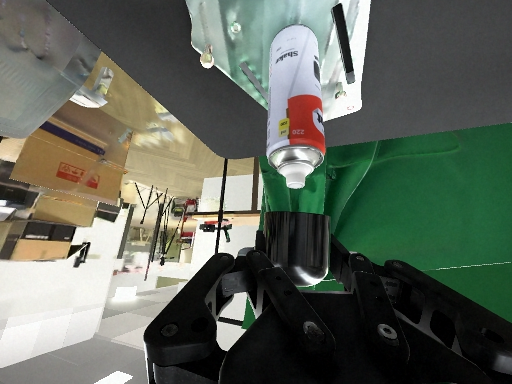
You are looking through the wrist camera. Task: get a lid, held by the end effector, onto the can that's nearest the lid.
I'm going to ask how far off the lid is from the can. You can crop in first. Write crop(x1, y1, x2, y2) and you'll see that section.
crop(190, 160, 350, 320)
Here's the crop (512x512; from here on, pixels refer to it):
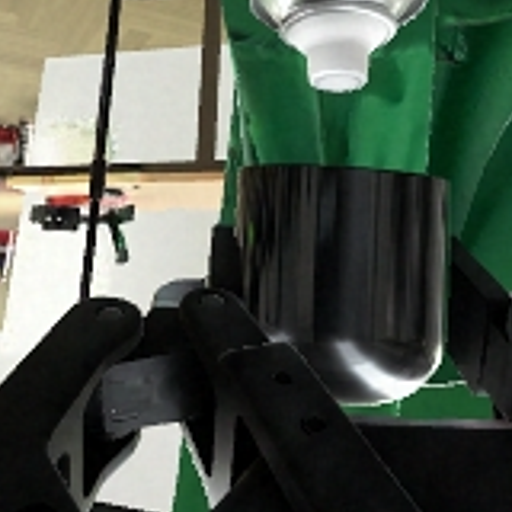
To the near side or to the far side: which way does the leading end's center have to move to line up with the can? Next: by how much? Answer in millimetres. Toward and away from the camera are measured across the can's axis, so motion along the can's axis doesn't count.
Hard to tell from this view: probably between 3.0 mm to the near side and 8.0 mm to the far side. A closer look or another angle would help.
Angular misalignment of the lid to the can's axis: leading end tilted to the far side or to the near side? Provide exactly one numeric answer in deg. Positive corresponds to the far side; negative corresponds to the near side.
-6
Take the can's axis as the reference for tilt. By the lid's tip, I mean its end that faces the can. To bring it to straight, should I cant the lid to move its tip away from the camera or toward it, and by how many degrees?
Tip away from the camera, 6°
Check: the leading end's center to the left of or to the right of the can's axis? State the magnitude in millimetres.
Right, 0.3 mm
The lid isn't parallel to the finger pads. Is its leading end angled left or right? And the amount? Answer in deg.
Right, 2 deg
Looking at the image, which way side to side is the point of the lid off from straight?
Right
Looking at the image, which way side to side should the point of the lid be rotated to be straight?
Left
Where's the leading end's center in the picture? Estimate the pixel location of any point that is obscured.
[341, 176]
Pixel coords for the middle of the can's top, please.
[337, 83]
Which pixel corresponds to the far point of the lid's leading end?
[341, 183]
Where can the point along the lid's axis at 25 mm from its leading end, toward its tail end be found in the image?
[337, 275]
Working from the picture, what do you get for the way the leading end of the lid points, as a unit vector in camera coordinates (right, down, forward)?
[0.08, -0.98, 0.19]
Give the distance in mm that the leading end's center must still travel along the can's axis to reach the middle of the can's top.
25.7 mm
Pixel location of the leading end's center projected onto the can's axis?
[339, 176]
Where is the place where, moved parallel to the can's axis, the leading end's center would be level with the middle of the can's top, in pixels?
[339, 83]
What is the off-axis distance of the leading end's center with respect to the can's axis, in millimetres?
0.3 mm
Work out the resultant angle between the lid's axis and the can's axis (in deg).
7 deg
